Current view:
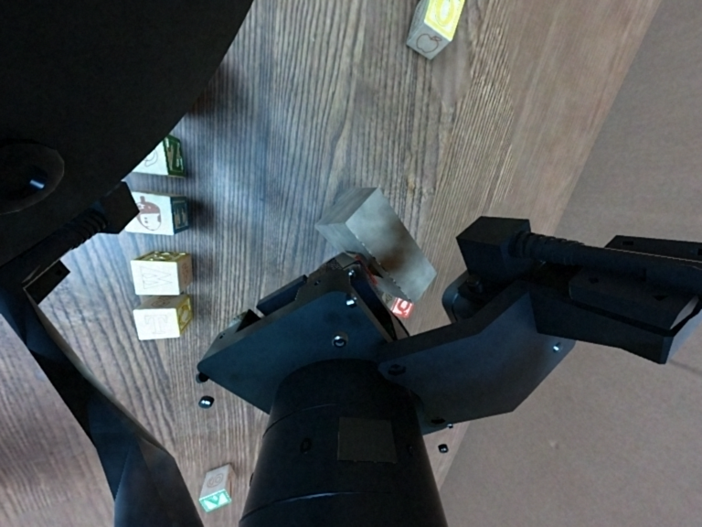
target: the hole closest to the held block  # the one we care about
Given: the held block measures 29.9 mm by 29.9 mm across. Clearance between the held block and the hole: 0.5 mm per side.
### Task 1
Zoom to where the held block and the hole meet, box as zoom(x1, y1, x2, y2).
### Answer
zoom(320, 210, 420, 310)
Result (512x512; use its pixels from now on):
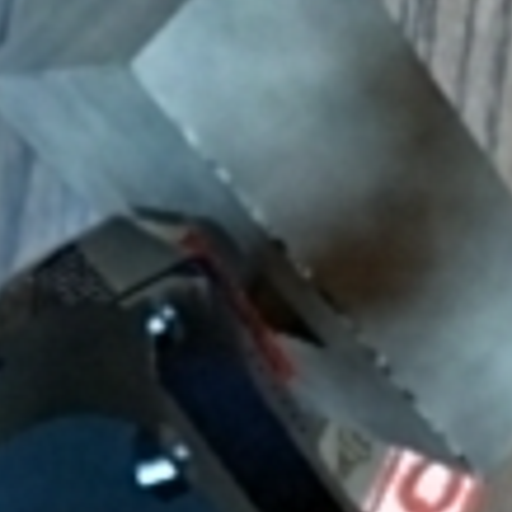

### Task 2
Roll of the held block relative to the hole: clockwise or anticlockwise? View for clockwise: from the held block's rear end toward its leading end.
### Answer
anticlockwise

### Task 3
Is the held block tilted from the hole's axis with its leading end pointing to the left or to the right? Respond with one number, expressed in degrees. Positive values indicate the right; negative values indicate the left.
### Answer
7

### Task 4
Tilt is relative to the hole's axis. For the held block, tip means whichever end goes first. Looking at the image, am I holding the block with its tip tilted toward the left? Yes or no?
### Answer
No

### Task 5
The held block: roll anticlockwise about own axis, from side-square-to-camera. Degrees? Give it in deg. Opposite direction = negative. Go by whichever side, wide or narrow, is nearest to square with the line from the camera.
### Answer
-21

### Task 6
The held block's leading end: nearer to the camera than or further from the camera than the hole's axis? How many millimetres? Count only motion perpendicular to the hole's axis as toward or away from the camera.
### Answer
Can't tell exactly from this view: probably between 6 mm nearer and 7 mm further. I'd look again from closer, or from another side.
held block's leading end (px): (208, 290)
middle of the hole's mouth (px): (222, 273)
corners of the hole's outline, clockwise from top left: (123, 203), (215, 218), (330, 350), (228, 317)
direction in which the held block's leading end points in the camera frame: [0.73, -0.65, 0.23]
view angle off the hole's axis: 75°
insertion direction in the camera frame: [0.63, -0.74, 0.23]
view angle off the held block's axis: 75°
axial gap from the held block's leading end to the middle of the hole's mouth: 5 mm
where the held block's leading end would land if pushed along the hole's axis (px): (226, 268)
